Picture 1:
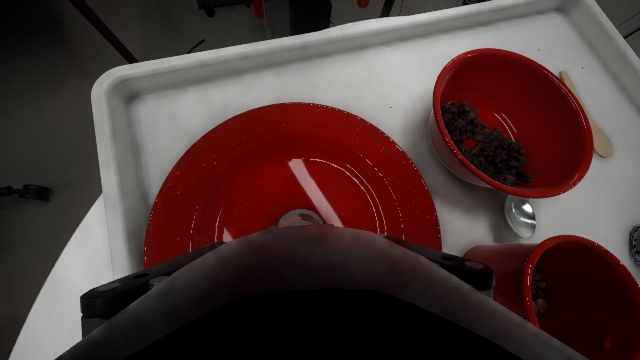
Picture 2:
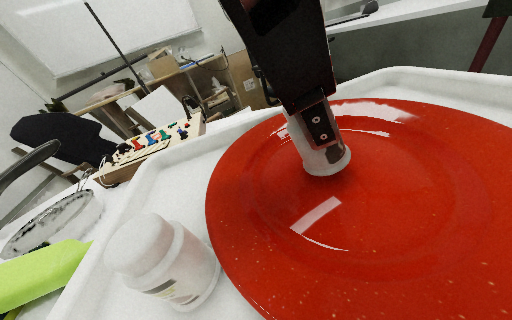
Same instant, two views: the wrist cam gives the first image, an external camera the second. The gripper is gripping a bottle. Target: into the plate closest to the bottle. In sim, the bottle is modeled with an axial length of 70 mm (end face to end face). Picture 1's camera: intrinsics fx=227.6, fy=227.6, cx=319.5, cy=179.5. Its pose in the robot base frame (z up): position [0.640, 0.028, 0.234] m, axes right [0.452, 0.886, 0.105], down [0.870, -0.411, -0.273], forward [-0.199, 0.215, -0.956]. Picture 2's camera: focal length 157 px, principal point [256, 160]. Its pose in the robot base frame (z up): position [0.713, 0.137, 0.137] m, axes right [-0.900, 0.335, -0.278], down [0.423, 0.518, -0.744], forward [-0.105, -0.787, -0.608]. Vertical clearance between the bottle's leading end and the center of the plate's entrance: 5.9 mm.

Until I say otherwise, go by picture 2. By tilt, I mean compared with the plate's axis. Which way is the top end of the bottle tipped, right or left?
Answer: It's tipped left.
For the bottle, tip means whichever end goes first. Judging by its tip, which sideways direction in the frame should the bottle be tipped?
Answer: Left
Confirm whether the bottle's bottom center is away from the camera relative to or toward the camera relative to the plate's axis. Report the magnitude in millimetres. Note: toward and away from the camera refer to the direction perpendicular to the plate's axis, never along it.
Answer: 1.2 mm away
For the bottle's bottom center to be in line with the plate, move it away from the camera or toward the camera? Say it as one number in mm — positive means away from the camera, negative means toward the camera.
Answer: -1.2
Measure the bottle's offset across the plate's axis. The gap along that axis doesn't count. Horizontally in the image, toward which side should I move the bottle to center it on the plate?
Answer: The right.
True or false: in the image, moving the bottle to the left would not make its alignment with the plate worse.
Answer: False
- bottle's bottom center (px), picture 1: [300, 233]
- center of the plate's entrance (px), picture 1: [302, 230]
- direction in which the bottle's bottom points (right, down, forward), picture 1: [-0.10, 0.00, 1.00]
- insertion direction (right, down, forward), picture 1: [-0.10, 0.27, 0.96]
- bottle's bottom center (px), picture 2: [325, 159]
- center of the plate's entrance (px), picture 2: [329, 164]
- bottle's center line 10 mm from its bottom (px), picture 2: [322, 152]
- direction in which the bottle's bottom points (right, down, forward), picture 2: [0.53, 0.68, 0.51]
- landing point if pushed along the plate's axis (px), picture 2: [325, 163]
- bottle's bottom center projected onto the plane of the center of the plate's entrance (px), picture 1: [300, 234]
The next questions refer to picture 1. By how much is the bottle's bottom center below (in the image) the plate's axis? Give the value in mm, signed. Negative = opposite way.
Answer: 3.5
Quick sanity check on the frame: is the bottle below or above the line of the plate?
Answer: Below
